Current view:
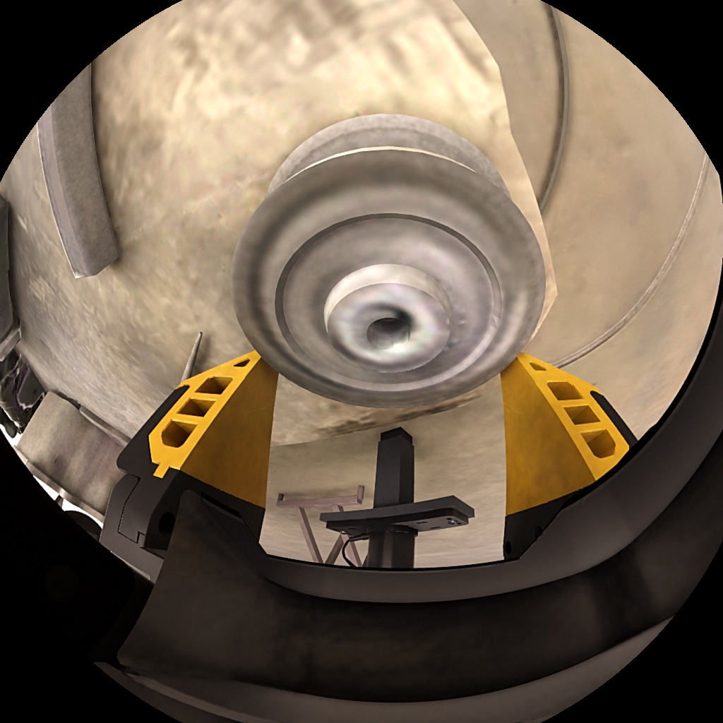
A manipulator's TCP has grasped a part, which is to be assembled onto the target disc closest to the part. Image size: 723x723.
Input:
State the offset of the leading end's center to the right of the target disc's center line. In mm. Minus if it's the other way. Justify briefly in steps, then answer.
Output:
Leading end at x=388, y=306, target disc at x=387, y=253
Gap along the axis ≈ 19.8 mm
Pushed straight on, it lands at x=389, y=278
Its miss has a component of 2.3 px to the right
Scale that way ≈ 2.73 px/mm
Offset = 2.3 / 2.73 = 0.8 mm
=> 0.8

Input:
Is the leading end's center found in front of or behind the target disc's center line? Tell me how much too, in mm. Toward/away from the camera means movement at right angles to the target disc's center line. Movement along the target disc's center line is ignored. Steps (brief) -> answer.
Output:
Leading end at x=388, y=306, target disc at x=387, y=253
Gap along the axis ≈ 19.8 mm
Pushed straight on, it lands at x=389, y=278
Its miss has a component of 24.8 px away from the viewer
Scale that way ≈ 2.43 px/mm
Offset = 24.8 / 2.43 = 10.2 mm
=> behind, 10.2 mm
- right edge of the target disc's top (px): x=510, y=265
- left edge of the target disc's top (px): x=265, y=255
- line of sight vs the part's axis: 38°
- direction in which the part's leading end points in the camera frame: [0.07, -0.76, 0.65]
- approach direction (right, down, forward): [0.10, -0.70, 0.71]
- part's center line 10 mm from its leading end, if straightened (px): x=387, y=325
